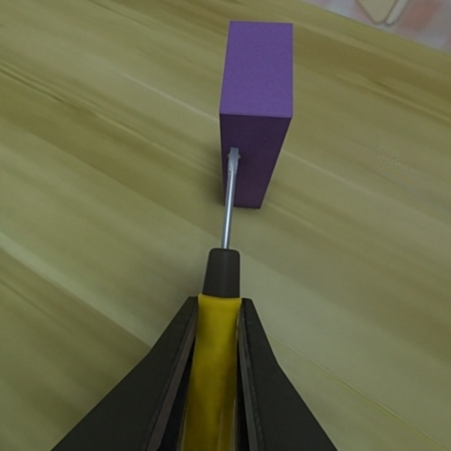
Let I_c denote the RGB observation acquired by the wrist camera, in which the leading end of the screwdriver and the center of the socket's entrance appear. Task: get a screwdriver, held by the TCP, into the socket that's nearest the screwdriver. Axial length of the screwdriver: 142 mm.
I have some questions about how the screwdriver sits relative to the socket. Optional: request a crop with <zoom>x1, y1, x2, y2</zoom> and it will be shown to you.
<zoom>180, 120, 280, 220</zoom>
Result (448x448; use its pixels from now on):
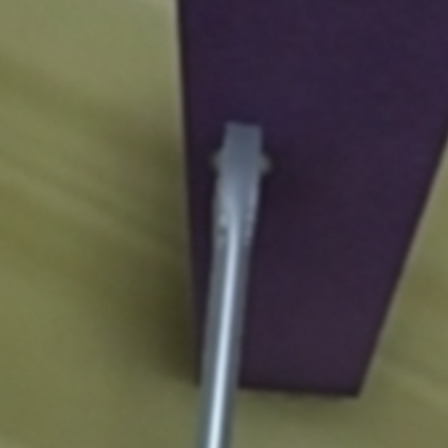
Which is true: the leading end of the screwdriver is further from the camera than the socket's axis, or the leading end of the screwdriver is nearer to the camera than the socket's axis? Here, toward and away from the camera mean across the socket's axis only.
nearer
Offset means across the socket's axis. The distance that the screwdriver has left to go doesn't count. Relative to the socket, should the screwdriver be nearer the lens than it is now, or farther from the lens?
Farther
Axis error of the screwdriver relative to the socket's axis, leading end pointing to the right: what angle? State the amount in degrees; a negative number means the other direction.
0
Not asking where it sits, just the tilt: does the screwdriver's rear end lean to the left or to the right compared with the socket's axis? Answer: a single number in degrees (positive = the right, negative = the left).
0
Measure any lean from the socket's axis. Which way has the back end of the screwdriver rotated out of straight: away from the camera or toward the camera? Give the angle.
Away from the camera, 8°
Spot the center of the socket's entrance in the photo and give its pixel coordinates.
(240, 162)
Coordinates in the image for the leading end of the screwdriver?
(243, 126)
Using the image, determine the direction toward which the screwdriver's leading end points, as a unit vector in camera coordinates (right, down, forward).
[0.10, -0.98, 0.16]
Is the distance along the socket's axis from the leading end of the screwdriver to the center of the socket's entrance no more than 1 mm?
yes
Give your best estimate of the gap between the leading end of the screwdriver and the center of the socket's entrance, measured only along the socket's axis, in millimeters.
0.7 mm
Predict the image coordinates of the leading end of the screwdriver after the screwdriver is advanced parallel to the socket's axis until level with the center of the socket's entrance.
(244, 120)
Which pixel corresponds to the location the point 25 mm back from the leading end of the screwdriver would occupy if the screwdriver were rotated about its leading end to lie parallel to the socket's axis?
(223, 353)
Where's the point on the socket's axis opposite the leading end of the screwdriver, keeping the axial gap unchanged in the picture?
(239, 167)
